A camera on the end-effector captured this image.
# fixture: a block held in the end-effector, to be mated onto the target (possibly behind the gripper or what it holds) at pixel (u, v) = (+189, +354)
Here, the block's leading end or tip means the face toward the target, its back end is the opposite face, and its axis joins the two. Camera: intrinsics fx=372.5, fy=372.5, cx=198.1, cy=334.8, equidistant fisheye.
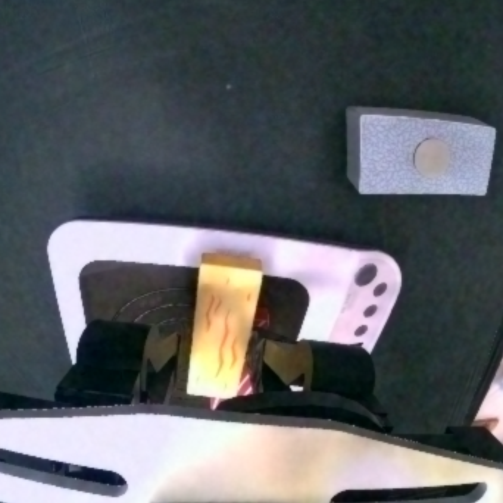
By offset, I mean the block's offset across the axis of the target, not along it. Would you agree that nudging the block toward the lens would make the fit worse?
Yes
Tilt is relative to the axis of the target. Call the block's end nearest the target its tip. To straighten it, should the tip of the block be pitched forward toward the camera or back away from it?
The tip should be pitched forward toward the camera.
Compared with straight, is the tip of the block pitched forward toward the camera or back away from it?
The tip is pitched back away from the camera.
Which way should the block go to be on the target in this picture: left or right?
left
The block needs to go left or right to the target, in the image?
Left
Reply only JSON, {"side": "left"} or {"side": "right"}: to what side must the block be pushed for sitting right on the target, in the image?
{"side": "left"}
